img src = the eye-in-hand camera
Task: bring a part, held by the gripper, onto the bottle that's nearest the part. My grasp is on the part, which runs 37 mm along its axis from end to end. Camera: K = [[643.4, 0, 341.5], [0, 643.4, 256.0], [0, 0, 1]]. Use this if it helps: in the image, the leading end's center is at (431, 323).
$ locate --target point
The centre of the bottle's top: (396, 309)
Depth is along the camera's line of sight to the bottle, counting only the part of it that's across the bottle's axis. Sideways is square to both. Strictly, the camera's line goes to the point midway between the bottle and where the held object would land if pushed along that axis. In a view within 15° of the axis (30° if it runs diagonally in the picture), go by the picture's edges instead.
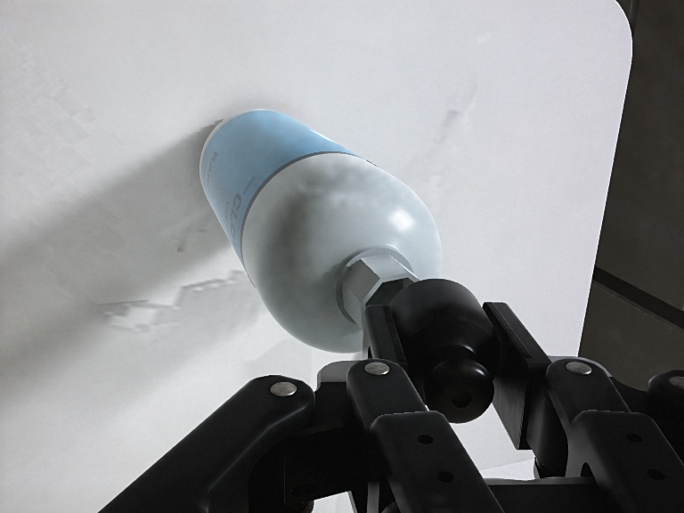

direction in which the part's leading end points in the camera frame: [-0.05, -0.36, 0.93]
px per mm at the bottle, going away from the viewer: 3.0
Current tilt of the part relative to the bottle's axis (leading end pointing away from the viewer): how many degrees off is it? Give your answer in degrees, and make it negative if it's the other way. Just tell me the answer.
10
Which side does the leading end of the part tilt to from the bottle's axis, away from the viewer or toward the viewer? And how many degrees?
away, 10°
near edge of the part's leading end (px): (399, 288)
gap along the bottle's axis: 9 mm
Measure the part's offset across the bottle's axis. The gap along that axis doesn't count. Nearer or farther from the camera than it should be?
farther
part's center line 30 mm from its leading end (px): (455, 382)
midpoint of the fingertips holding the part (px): (432, 335)
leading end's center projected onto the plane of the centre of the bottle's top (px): (417, 309)
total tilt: 16°
